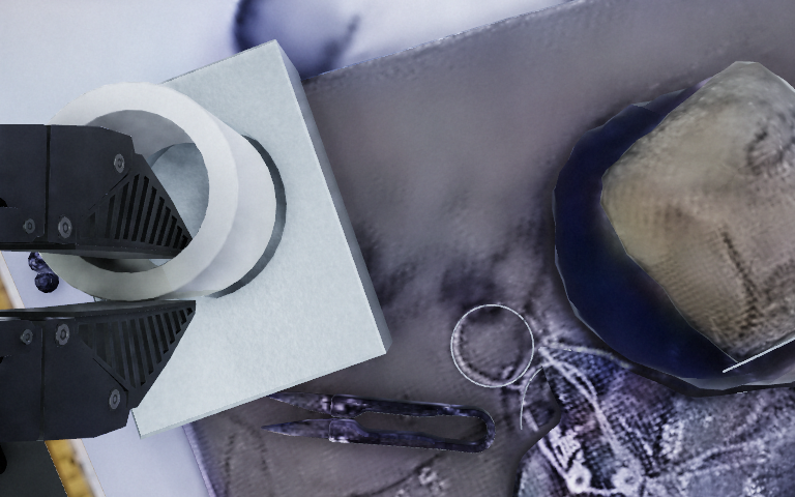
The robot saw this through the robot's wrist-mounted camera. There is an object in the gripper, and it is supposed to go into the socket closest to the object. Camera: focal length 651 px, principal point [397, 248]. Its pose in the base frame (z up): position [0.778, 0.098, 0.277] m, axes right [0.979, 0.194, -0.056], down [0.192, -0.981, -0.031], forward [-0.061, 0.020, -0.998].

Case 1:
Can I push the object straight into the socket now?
Yes. It's lined up and straight, so slide it straight in.

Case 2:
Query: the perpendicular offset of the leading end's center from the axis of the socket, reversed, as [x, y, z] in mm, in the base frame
[-0.1, 0.2, 0.0]

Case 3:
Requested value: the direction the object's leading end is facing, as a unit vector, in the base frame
[0.00, -0.01, -1.00]

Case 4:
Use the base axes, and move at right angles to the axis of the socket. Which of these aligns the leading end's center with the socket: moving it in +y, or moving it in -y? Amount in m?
0.0002 m +y
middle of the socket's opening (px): [195, 208]
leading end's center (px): [188, 207]
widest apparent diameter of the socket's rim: 185 px
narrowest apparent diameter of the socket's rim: 179 px
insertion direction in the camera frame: [0.06, 0.03, 1.00]
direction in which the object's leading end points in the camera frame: [0.05, 0.04, 1.00]
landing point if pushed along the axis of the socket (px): [195, 209]
